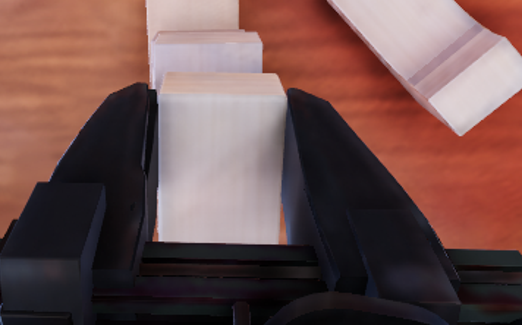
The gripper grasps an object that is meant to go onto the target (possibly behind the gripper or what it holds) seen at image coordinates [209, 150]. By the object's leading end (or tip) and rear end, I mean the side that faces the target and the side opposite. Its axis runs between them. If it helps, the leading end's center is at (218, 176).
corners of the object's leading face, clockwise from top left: (163, 70), (278, 72), (267, 270), (165, 268)
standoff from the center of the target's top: 0.002 m
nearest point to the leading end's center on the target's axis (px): (209, 153)
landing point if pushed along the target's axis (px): (218, 172)

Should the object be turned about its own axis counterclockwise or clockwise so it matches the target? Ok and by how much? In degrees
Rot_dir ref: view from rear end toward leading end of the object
counterclockwise, 2°

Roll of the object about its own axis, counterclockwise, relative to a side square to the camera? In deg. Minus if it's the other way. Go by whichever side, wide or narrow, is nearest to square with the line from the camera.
-3

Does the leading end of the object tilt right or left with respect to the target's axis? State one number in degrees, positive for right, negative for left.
0

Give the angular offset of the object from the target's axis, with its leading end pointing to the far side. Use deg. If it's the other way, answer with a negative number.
-4

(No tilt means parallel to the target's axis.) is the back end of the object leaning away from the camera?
yes

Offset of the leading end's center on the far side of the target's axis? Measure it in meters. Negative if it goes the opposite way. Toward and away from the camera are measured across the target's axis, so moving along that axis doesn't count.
0.007

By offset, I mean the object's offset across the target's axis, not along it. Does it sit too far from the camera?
Yes.
